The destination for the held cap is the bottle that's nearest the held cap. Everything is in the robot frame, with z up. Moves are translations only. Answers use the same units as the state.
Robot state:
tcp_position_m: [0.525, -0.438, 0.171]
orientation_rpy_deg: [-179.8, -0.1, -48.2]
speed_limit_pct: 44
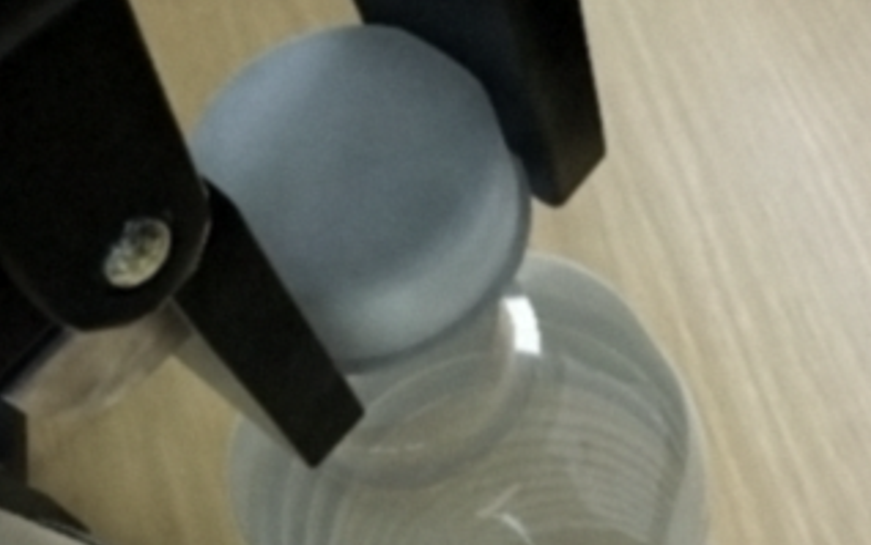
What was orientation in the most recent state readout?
[-179.8, -0.1, -48.2]
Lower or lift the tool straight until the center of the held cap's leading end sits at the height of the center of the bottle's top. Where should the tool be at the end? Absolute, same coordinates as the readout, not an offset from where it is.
[0.525, -0.438, 0.143]
